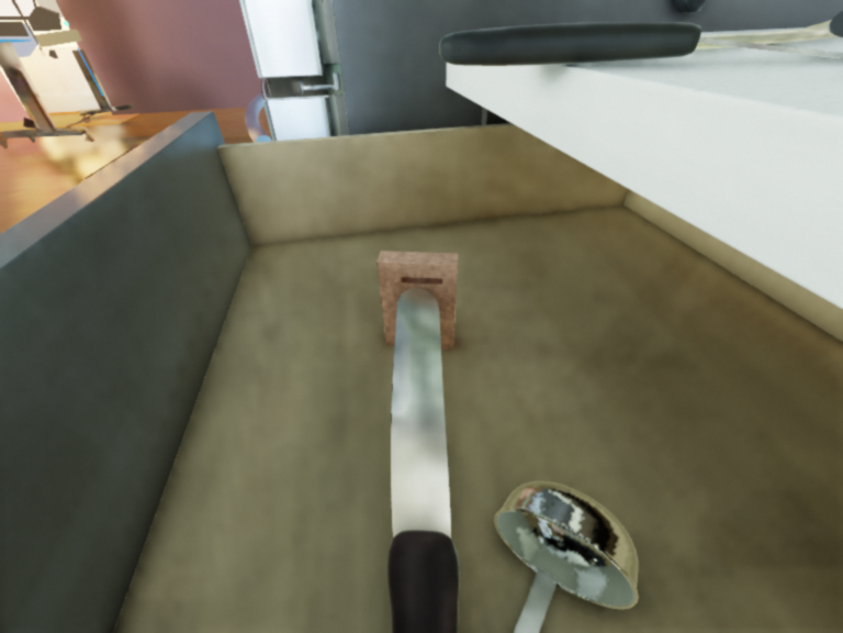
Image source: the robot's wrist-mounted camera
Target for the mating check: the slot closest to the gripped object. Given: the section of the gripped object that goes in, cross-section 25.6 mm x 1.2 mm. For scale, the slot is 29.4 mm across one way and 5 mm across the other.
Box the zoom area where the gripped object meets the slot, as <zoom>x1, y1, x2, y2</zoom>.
<zoom>360, 260, 500, 400</zoom>
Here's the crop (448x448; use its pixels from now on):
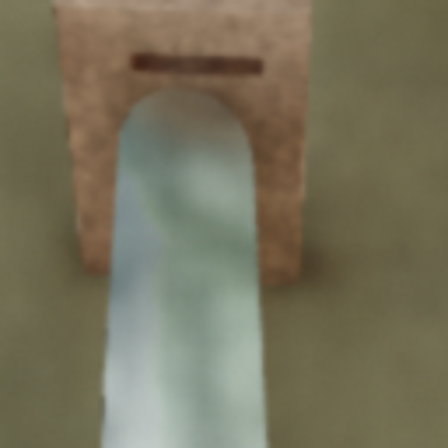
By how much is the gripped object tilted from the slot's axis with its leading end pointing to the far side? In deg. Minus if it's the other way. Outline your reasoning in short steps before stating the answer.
Leading end at (186, 91)
50 mm back along its center line: (186, 270)
If it were straight, that would be at (156, 245)
The difference has a component of 21.4 px to the far side
At about 3.91 px/mm, that's 21.4 / 3.91 = 5.5 mm
Its tail end leans asin(5.5 / 50) = 6° that way, so its leading end points to the near side
Answer: -6
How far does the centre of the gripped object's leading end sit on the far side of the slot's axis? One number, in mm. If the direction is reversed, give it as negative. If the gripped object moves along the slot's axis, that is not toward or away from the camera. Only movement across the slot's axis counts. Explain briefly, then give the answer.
Leading end at (186, 91), slot at (196, 65)
Gap along the axis ≈ 3.2 mm
Pushed straight in, it lands at (187, 82)
Its miss has a component of 18.7 px to the far side
Scale that way ≈ 3.8 px/mm
Offset = 18.7 / 3.8 = 4.9 mm
Answer: 4.9
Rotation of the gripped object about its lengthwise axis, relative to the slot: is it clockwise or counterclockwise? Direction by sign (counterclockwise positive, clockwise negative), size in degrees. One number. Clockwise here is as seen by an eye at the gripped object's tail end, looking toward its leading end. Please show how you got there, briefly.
Across its leading end, its midline runs from (159, 87) to (212, 94)
Matched to the slot, that would run from (158, 91) to (213, 90)
So it's rolled about 13° clockwise
Answer: -13
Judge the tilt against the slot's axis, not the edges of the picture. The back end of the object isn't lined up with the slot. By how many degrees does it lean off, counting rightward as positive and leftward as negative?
+7°
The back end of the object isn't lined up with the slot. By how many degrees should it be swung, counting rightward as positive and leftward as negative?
-7°
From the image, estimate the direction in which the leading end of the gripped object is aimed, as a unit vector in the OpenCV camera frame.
[-0.01, -0.73, 0.69]
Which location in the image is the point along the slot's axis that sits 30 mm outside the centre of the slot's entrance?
(181, 149)
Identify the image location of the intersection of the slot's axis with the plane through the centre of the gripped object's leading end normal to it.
(195, 73)
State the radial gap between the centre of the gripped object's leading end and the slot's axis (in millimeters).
5.1 mm
